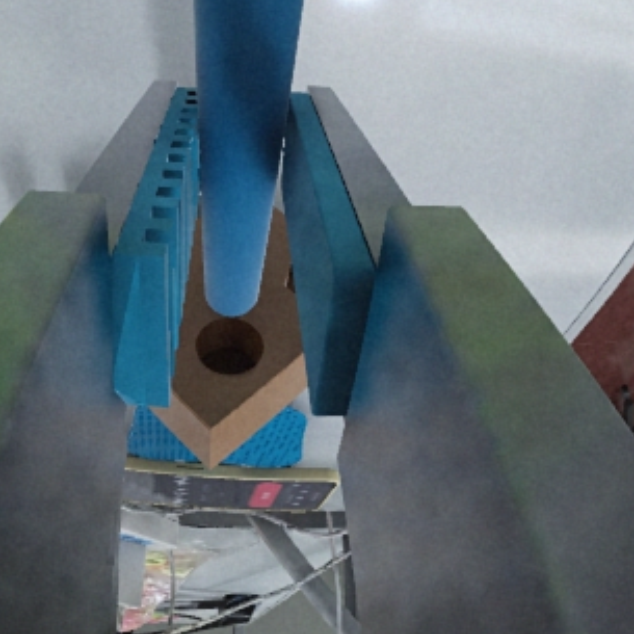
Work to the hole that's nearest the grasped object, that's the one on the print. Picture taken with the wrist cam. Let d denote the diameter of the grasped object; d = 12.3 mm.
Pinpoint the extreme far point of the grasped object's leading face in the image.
(233, 268)
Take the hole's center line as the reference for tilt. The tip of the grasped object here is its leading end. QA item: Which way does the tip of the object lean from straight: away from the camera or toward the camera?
The tip leans 15° away from the camera.
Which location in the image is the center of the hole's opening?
(229, 345)
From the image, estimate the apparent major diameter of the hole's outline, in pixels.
68
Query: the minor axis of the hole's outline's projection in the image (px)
56
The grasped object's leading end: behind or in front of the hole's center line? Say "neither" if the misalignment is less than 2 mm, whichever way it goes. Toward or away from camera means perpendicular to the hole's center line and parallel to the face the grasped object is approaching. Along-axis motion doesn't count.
behind
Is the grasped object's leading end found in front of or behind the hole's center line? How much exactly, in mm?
4.1 mm behind
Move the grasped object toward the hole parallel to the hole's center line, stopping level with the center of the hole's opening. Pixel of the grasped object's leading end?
(228, 332)
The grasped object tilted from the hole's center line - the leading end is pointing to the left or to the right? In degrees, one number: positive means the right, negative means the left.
0
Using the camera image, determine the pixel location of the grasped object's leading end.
(231, 292)
